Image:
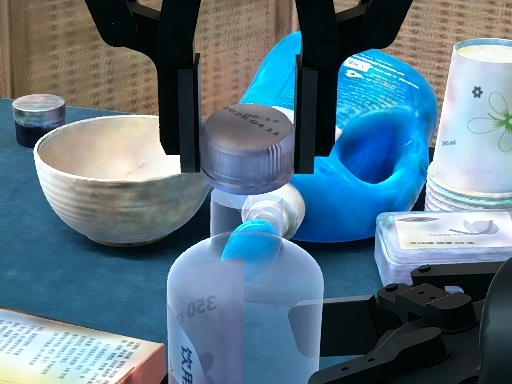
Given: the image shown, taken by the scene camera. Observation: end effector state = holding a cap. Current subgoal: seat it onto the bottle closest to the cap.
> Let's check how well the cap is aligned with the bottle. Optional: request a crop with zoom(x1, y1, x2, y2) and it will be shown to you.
zoom(180, 90, 350, 260)
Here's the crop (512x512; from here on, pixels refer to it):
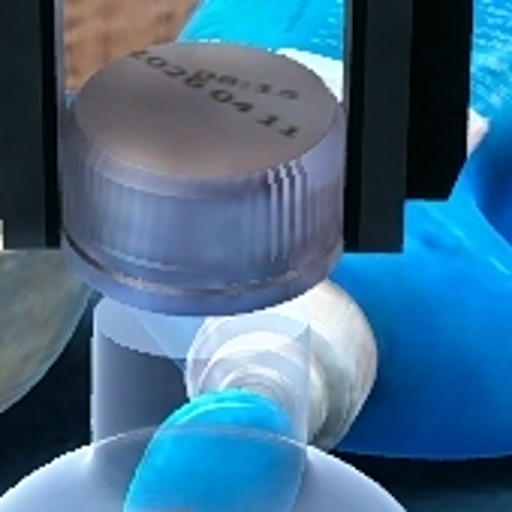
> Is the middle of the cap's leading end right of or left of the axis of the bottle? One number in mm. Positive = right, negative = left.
0.2
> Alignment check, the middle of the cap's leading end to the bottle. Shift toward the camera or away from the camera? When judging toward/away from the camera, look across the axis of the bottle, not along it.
toward
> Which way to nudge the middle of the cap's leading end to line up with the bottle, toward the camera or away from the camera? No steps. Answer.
toward
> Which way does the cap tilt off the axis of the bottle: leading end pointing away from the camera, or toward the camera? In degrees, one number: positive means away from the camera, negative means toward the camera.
11.5
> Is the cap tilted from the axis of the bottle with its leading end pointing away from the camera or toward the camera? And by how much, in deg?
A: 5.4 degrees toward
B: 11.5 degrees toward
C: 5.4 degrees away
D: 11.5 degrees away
D
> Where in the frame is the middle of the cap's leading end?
(203, 236)
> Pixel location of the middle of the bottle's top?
(201, 314)
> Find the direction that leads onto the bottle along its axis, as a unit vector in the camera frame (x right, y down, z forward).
[-0.01, 0.92, 0.40]
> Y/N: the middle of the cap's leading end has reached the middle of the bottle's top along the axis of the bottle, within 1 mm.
no
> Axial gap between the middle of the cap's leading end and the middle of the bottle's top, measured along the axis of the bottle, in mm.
7.7 mm
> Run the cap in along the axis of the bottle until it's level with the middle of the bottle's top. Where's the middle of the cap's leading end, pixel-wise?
(203, 298)
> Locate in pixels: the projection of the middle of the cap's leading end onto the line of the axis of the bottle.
(202, 253)
